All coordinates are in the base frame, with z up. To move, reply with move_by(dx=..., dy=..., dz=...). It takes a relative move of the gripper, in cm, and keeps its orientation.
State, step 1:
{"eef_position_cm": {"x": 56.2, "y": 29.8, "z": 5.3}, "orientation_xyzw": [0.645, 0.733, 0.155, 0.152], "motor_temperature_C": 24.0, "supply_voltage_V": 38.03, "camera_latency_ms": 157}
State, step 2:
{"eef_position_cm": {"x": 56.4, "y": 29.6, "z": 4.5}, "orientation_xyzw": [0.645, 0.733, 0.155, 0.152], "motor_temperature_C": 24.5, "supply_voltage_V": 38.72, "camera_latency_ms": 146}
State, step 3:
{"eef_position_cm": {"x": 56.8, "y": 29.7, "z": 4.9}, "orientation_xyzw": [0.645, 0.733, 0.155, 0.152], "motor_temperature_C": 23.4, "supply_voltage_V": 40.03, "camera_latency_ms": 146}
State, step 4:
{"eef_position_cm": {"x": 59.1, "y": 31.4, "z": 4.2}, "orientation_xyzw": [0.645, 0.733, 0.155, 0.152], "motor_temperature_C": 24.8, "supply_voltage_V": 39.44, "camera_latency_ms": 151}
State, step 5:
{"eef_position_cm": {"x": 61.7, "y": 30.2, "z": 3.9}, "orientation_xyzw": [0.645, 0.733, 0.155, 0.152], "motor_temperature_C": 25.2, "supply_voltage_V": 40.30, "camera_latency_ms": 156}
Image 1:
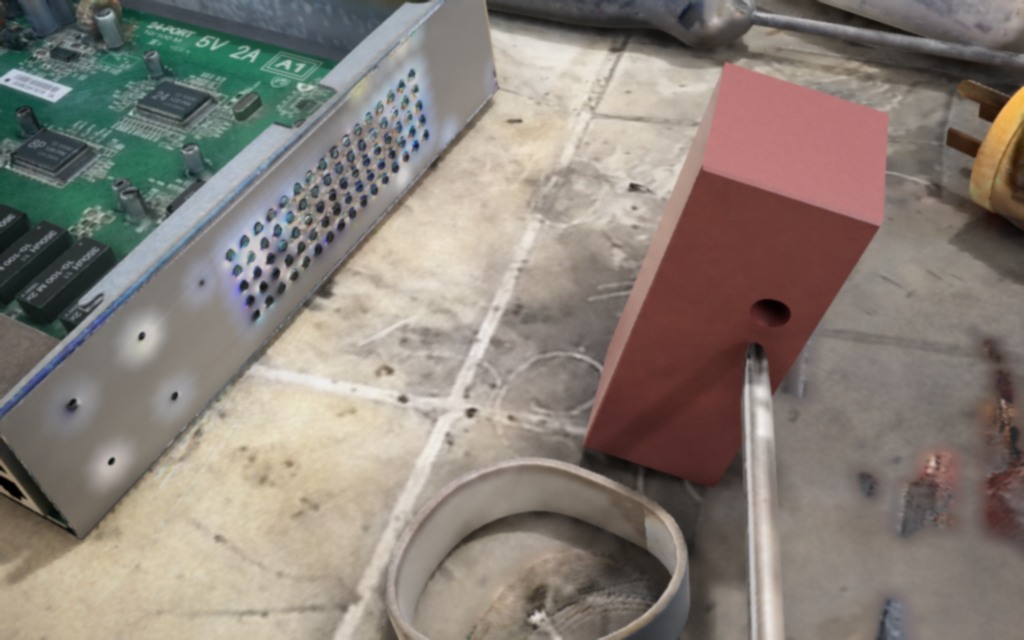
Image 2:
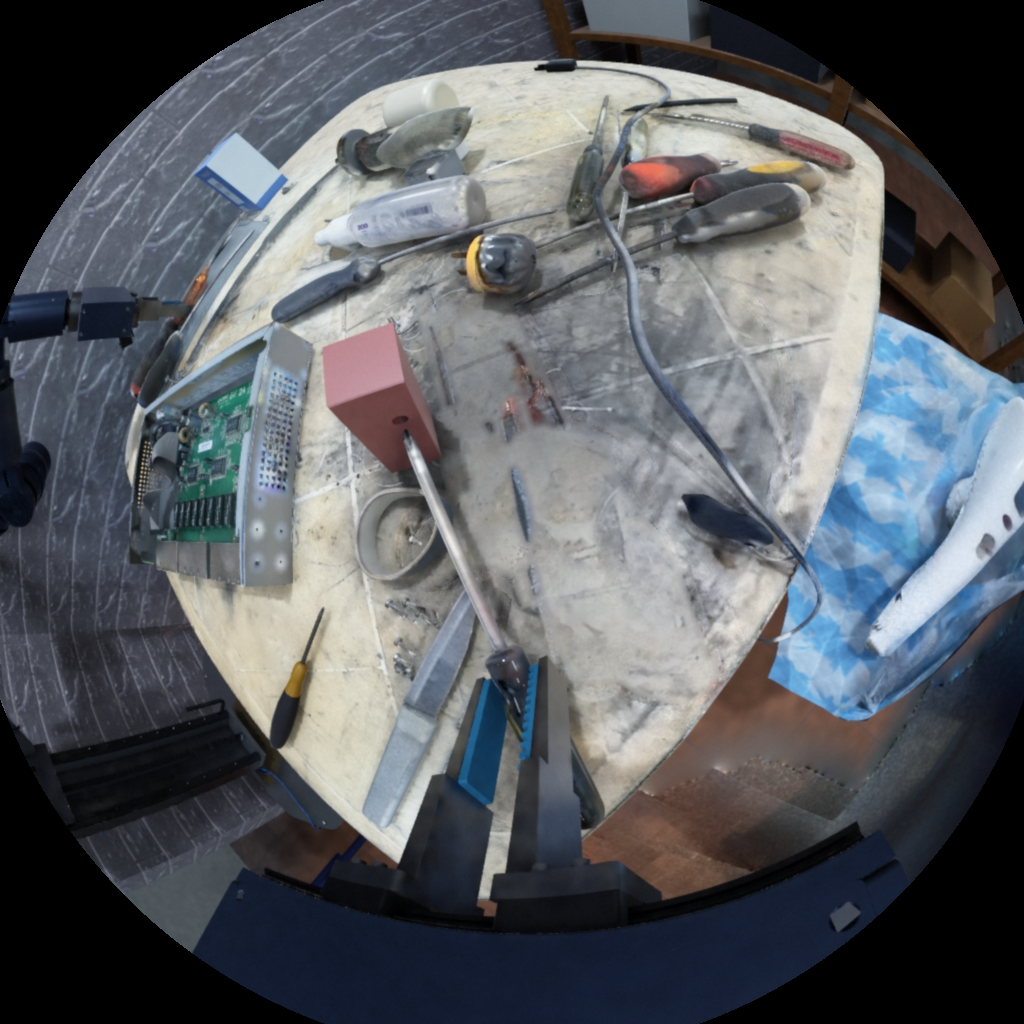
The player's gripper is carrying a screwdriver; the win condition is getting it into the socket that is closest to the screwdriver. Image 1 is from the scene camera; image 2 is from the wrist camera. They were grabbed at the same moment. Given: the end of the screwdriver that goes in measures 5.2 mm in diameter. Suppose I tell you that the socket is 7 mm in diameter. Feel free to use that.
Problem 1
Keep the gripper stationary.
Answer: move_by(dx=0.0, dy=0.0, dz=0.0)
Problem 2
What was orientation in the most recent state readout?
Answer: [0.645, 0.733, 0.155, 0.152]
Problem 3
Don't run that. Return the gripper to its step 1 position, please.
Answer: move_by(dx=-5.5, dy=-0.4, dz=1.4)
